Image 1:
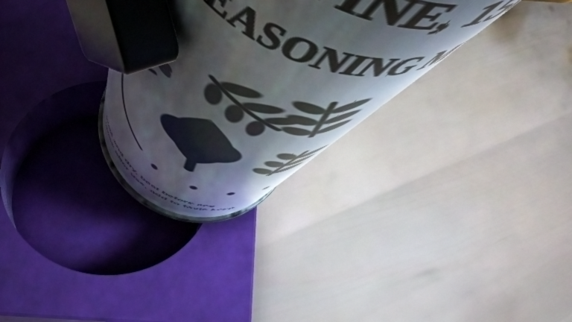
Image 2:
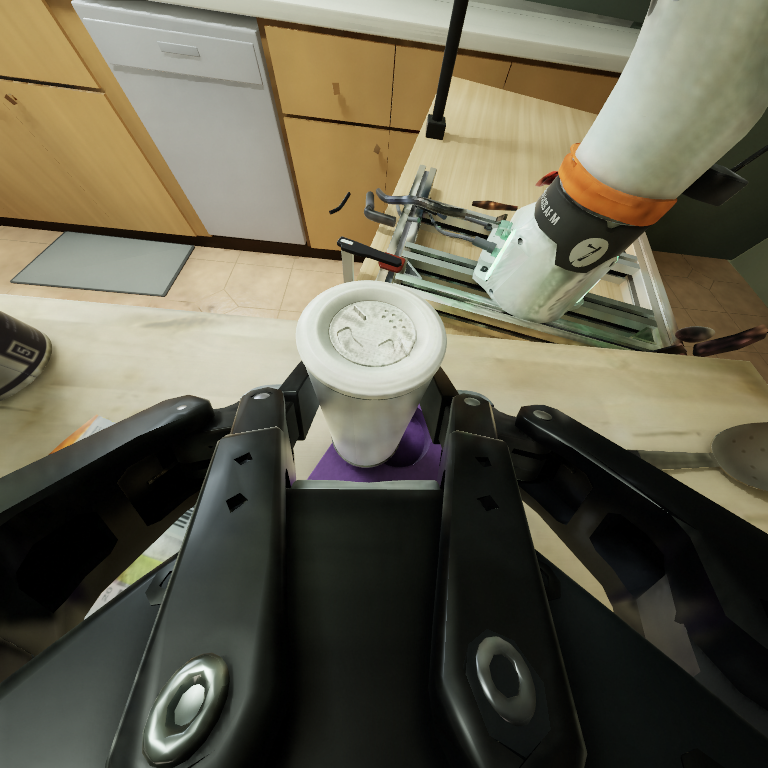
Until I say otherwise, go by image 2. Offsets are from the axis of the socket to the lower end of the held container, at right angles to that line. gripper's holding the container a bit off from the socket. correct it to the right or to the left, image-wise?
to the right

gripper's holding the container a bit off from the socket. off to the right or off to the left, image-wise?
to the left

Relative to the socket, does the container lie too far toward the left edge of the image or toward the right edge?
It lies too far toward the left edge.

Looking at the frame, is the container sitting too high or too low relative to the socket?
Too low

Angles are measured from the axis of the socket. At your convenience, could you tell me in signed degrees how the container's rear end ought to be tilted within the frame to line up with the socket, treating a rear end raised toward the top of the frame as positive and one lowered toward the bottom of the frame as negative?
-5°

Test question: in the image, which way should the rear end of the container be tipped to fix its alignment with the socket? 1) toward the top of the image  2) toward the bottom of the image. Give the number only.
2
